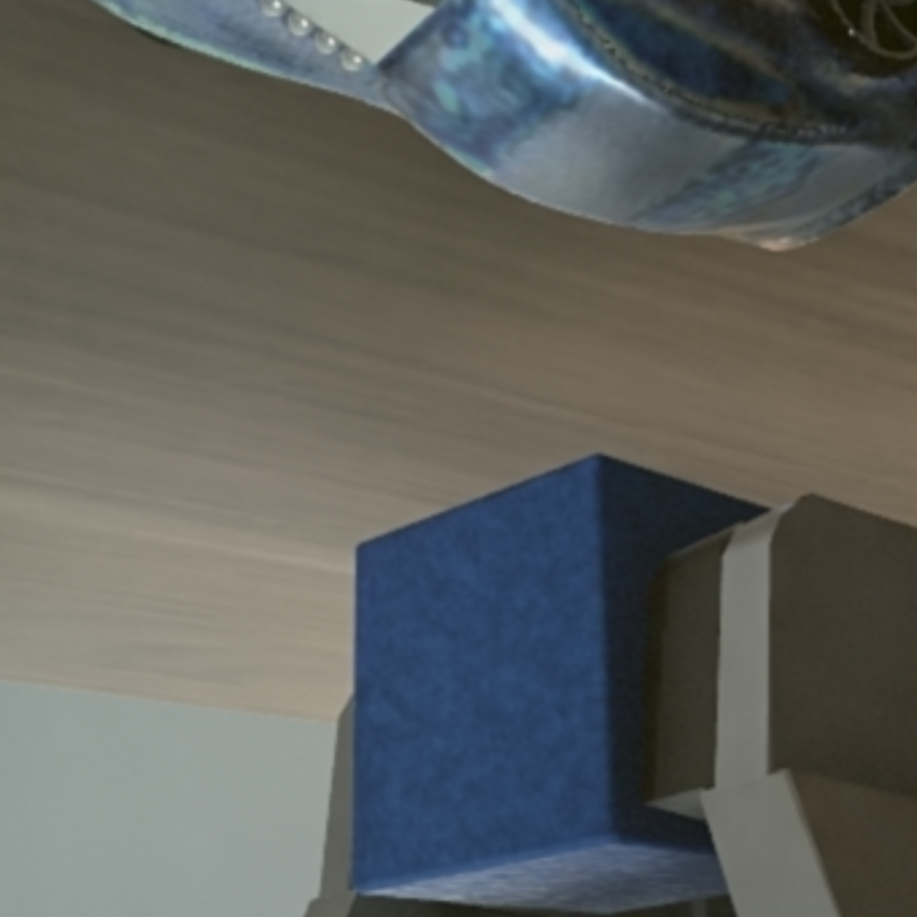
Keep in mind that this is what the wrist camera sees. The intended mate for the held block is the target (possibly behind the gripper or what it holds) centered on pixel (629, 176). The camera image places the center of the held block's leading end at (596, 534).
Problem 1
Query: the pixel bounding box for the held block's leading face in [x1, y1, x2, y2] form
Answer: [351, 448, 838, 602]

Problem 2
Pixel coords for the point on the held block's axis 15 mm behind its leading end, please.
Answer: (603, 739)

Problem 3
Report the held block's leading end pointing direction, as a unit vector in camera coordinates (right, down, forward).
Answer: [-0.05, -0.93, 0.35]

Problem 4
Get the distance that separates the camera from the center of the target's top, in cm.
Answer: 15.4 cm

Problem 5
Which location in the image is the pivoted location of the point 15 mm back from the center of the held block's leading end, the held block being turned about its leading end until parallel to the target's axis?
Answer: (600, 738)

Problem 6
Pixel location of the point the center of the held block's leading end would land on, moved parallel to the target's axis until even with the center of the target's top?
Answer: (588, 149)

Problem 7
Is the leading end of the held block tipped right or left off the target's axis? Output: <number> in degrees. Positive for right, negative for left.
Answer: -1

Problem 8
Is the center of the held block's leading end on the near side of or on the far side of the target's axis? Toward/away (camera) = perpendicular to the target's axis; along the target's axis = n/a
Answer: Near side

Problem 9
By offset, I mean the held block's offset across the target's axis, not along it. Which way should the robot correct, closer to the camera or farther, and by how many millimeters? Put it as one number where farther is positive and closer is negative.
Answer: +5 mm

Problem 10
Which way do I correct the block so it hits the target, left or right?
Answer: right

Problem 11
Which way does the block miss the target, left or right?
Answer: left

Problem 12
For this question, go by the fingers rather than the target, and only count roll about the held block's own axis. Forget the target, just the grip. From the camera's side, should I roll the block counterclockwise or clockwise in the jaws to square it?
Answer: counterclockwise

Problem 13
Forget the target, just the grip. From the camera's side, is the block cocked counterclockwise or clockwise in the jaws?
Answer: clockwise

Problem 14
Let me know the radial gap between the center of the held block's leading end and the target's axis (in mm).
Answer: 6
